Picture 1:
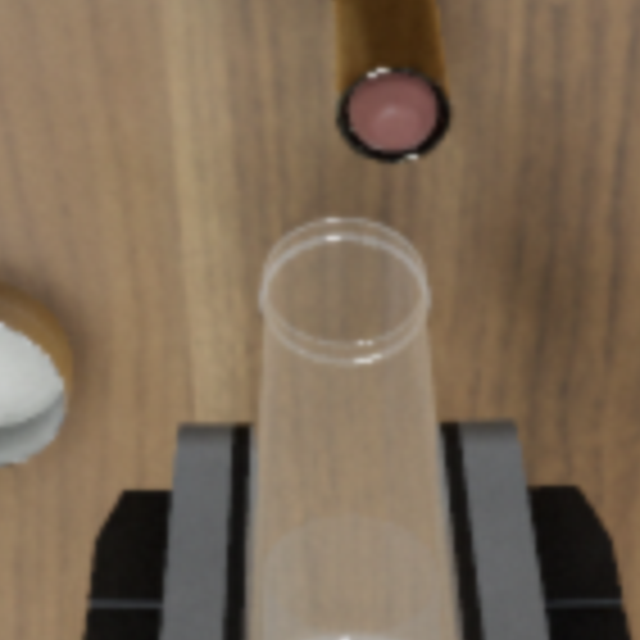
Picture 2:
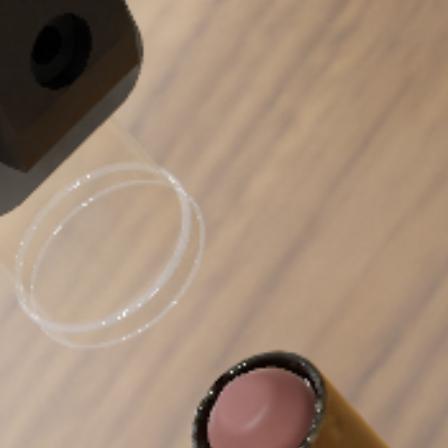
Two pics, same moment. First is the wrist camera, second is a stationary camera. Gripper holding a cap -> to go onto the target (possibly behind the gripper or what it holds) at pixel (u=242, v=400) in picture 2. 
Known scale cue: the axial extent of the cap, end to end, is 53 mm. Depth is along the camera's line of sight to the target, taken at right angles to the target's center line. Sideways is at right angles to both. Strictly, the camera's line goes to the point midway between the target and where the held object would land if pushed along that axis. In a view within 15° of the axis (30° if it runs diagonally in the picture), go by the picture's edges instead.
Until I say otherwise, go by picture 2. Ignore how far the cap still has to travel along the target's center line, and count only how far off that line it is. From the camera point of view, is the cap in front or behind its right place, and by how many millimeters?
In front, 7 mm
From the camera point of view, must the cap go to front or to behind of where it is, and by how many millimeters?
To behind, 7 mm
